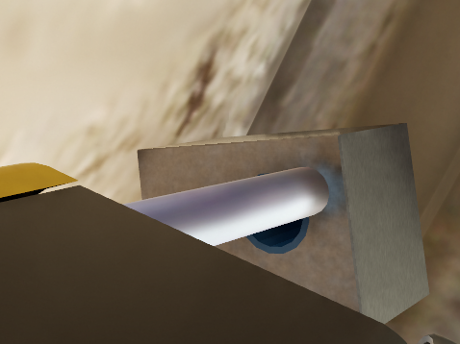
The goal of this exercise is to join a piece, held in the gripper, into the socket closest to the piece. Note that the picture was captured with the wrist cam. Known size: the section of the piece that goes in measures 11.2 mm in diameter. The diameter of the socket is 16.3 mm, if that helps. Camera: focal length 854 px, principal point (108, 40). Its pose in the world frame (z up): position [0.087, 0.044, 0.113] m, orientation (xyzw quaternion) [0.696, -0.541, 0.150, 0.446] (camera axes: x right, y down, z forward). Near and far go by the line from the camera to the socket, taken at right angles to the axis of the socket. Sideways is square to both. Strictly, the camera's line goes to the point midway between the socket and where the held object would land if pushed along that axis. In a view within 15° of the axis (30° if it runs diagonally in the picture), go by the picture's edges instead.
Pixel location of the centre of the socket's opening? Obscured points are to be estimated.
(271, 213)
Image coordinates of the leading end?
(306, 190)
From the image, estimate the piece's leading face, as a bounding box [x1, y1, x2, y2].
[285, 167, 328, 214]
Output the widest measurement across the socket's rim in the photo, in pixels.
69 px
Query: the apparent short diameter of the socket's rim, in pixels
58 px
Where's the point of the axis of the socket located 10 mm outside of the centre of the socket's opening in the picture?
(252, 219)
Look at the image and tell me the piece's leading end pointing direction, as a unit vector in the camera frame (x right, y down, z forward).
[0.63, 0.02, 0.78]
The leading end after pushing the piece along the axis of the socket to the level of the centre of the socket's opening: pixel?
(312, 189)
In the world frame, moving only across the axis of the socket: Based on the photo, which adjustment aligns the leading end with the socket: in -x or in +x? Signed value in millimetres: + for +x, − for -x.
-11.2
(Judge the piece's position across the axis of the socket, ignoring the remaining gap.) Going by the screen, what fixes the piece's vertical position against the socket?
Bring it lower
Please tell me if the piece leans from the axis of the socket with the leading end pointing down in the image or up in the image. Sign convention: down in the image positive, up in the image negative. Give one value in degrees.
0
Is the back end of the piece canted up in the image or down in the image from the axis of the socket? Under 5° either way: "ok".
ok
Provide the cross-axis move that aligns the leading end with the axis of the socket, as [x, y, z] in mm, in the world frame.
[-11.2, 0.0, -6.3]
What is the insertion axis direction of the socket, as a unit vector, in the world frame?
[0.00, -1.00, 0.00]
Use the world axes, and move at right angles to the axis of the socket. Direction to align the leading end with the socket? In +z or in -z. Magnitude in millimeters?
-z, 6.3 mm
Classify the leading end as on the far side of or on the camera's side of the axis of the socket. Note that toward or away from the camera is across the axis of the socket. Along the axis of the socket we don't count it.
camera's side
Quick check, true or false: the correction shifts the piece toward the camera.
False
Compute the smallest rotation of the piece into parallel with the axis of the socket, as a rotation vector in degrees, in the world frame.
[1, 0, 0]
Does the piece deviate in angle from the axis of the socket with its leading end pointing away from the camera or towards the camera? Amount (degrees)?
0°
